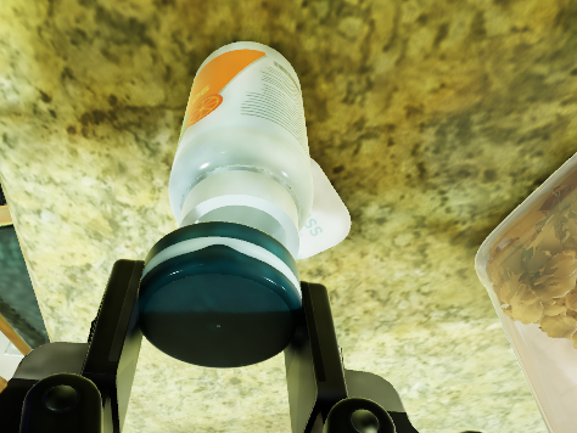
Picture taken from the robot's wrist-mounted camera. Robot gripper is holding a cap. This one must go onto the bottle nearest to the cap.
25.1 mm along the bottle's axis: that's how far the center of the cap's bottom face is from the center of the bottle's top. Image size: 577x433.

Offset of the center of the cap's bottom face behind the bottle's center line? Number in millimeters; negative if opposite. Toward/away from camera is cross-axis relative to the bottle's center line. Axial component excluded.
-9.5

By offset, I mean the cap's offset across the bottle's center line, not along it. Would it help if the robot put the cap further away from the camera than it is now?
Yes

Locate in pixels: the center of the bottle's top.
(238, 246)

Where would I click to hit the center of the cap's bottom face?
(221, 281)

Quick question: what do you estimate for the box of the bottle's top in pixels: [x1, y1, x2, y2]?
[177, 195, 299, 287]

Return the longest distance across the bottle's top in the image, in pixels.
122 px

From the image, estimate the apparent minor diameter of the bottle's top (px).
92 px

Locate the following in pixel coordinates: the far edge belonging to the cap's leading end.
(218, 329)

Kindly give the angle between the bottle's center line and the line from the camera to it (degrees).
41.7 degrees

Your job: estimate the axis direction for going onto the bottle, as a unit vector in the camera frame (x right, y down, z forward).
[0.03, -0.75, 0.67]

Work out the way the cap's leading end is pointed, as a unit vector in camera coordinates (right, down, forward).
[0.01, -0.75, 0.66]

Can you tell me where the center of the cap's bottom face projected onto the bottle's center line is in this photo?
(233, 306)

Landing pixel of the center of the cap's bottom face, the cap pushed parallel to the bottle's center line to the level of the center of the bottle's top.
(227, 221)
